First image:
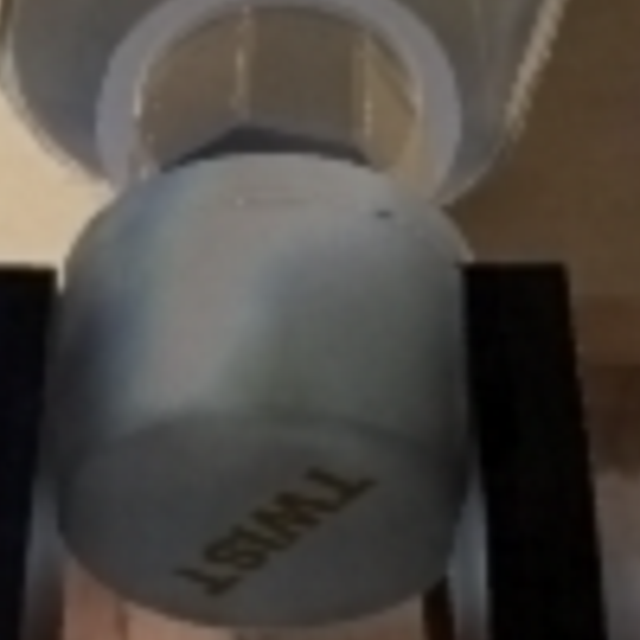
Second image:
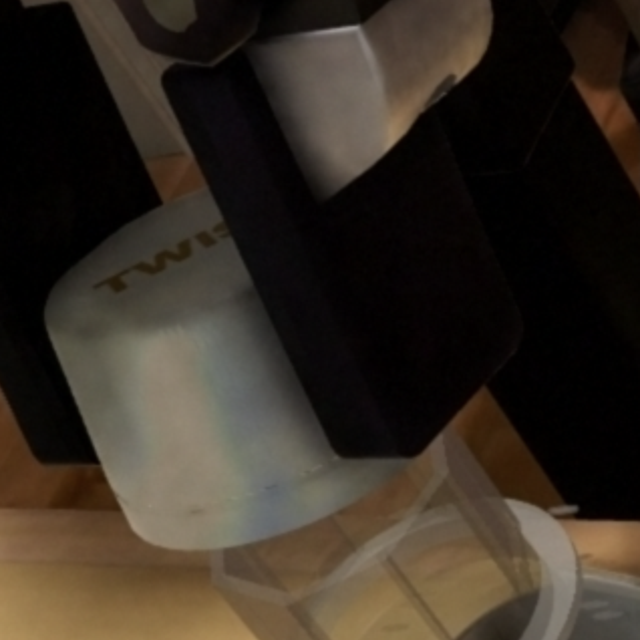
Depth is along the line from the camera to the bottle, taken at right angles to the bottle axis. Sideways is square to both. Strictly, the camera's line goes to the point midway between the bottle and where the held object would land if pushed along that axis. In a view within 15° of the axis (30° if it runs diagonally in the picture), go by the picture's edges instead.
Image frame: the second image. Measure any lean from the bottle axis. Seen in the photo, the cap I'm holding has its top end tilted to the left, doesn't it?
No

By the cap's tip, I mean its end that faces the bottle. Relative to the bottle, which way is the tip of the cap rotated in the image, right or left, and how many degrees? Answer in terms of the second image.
Left, 12 degrees

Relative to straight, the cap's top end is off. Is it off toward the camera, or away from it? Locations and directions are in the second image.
away
